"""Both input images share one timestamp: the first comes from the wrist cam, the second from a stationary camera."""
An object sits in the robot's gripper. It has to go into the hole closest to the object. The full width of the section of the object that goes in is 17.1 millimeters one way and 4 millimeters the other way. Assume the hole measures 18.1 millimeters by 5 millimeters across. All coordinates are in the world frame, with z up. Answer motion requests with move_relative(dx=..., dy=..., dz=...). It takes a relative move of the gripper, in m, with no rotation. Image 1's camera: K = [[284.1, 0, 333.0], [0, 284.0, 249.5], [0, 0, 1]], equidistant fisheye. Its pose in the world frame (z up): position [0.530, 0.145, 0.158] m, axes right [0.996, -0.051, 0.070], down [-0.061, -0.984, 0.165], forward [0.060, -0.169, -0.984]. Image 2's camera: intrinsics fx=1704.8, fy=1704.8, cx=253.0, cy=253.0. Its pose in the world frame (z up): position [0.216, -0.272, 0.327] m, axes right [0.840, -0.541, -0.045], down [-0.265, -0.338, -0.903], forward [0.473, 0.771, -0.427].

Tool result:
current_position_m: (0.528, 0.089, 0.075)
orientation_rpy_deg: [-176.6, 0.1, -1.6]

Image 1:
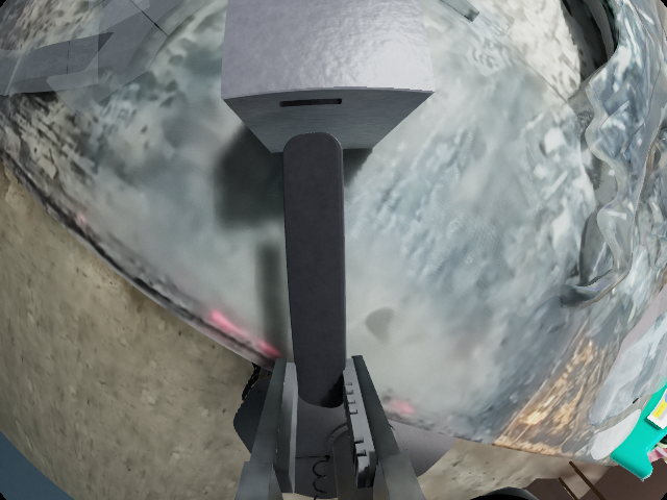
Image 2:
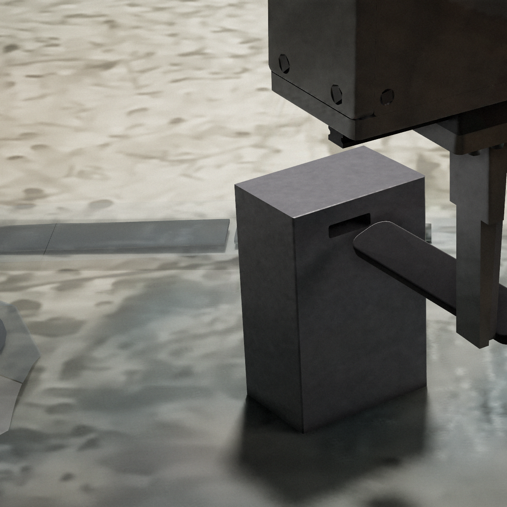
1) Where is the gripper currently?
(0.528, 0.089, 0.075)
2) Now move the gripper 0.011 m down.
move_relative(dx=0.000, dy=0.000, dz=-0.011)
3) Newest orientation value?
[-176.6, 0.1, -1.6]
